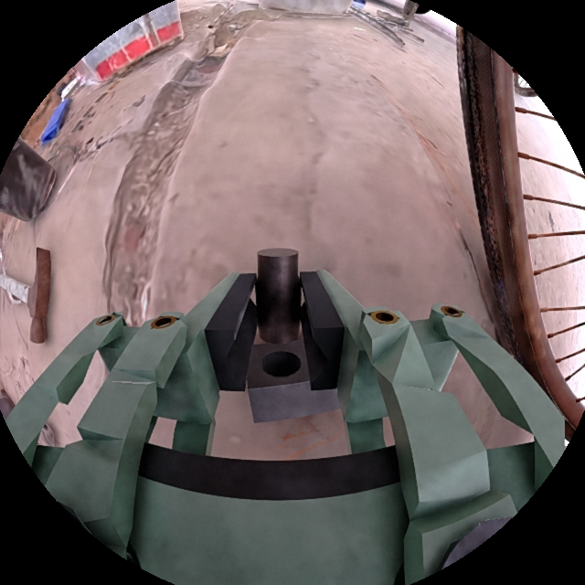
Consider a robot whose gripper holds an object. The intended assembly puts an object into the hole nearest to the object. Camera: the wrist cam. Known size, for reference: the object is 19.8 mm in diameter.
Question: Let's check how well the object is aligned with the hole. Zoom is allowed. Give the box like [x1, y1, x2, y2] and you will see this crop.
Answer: [130, 190, 380, 440]
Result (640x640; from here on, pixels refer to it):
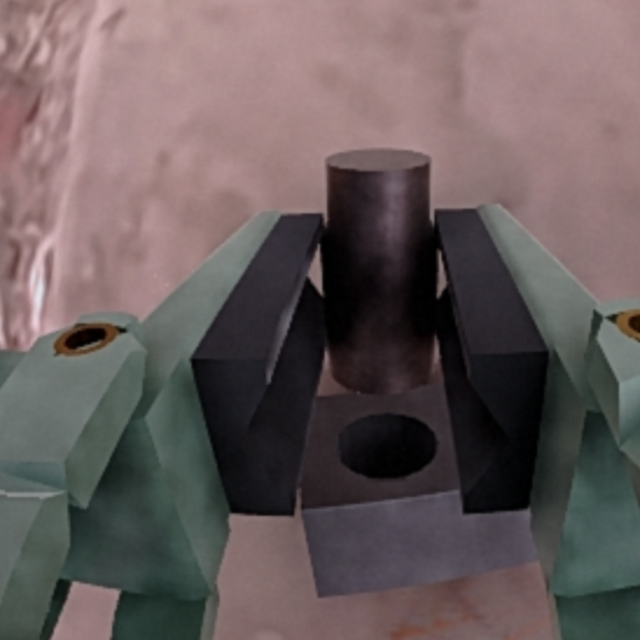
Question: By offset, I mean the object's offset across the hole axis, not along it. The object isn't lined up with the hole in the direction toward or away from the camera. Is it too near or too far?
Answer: Too near
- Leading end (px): (381, 363)
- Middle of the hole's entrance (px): (386, 443)
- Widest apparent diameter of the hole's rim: 103 px
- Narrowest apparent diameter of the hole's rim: 66 px
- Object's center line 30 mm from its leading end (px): (378, 206)
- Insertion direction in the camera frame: [0.00, 0.93, 0.36]
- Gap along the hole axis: 27.5 mm
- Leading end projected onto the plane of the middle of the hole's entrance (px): (385, 472)
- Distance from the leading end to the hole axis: 9.7 mm
